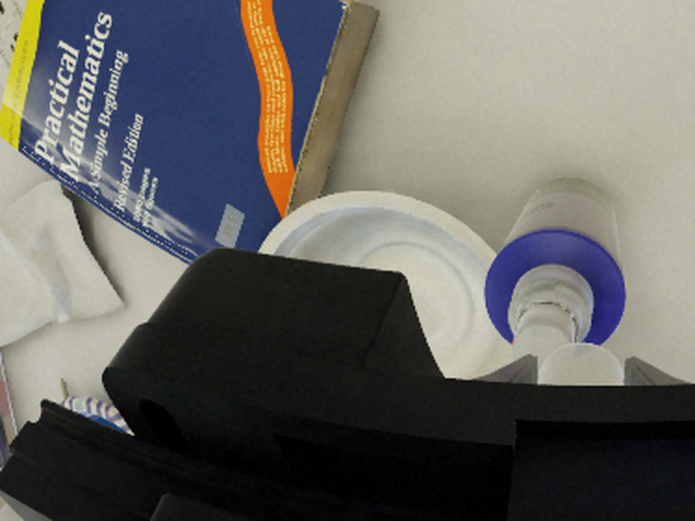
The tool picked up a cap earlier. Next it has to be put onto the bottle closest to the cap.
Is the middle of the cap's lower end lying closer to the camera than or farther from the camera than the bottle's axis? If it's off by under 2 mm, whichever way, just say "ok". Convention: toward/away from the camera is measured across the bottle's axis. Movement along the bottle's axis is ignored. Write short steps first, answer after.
Leading end at (581, 379), bottle at (542, 352)
Gap along the axis ≈ 13.6 mm
Pushed straight on, it lands at (582, 359)
Its miss has a component of 2.8 px farther from the camera
Scale that way ≈ 3.09 px/mm
Offset = 2.8 / 3.09 = 0.9 mm
So: ok
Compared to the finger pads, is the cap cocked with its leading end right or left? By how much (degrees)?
Unclear from this view: somewhere between 35° left and 5° right. I'd look again from closer, or from another side.
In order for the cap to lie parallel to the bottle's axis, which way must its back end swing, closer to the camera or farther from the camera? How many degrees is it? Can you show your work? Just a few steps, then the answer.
If it were straight, the cap would be seen about 26° from end-on
It's seen about 26° from end-on
Its back end leans 26 - 26 = 0°
So: 0°
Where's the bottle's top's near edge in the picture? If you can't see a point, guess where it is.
(545, 324)
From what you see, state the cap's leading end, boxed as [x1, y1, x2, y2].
[538, 342, 623, 414]
